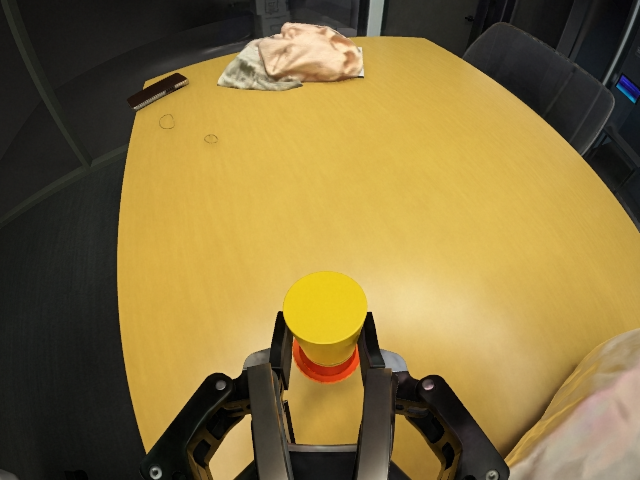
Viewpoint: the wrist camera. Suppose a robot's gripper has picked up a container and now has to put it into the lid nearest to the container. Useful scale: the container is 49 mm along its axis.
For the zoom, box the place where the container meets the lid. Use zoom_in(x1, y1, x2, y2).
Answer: zoom_in(280, 280, 390, 390)
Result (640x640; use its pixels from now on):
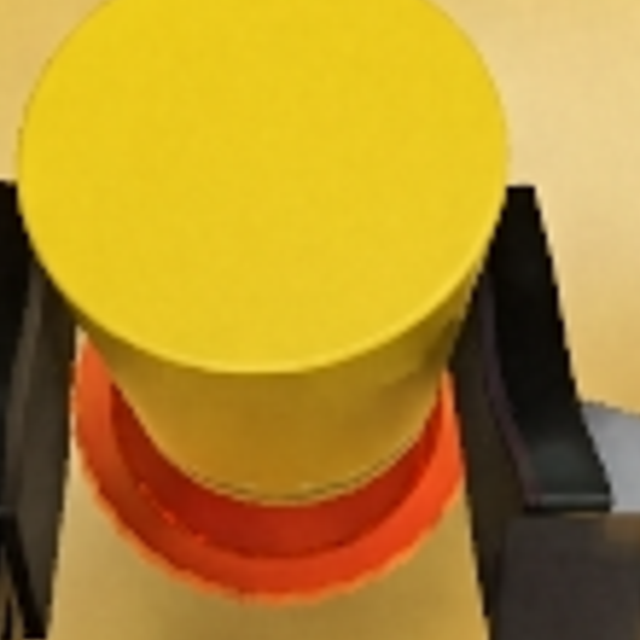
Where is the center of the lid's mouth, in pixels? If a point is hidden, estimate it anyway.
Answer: (277, 397)
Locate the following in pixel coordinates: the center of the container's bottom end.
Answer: (285, 359)
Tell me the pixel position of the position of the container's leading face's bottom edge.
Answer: (285, 507)
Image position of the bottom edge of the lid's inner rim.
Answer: (278, 558)
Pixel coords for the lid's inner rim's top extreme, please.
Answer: (276, 241)
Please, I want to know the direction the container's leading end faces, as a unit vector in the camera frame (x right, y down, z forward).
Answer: [0.07, 0.68, 0.73]
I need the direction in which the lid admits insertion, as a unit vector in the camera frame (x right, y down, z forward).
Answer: [-0.01, 0.53, 0.85]
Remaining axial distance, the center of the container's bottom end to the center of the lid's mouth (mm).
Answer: Can't tell exactly from nearly end-on: roughly 3 to 24 mm. A side view would help.
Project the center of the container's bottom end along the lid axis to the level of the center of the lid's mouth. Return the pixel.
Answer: (279, 384)
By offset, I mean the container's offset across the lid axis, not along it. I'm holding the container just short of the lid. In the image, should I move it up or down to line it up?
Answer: down
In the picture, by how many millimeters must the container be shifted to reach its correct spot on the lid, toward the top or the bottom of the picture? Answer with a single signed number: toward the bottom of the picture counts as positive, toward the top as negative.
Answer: +1.6 mm
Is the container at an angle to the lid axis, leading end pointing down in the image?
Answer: Yes
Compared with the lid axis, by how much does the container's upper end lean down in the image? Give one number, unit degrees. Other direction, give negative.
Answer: -10.9
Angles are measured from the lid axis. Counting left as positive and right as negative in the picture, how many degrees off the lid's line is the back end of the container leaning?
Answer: 4.9°
